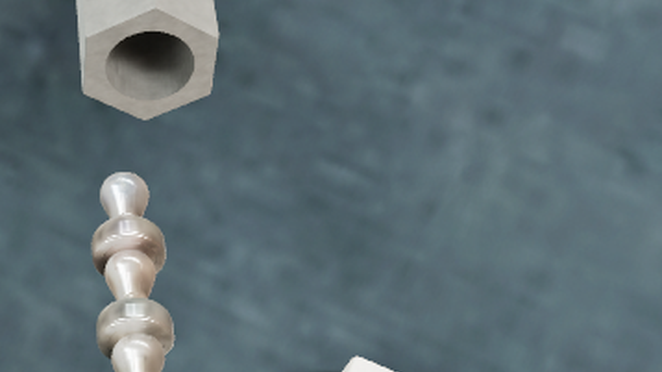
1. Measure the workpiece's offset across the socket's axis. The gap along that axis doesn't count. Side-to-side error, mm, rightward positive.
-6 mm
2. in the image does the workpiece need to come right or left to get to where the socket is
right
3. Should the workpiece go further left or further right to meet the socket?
right
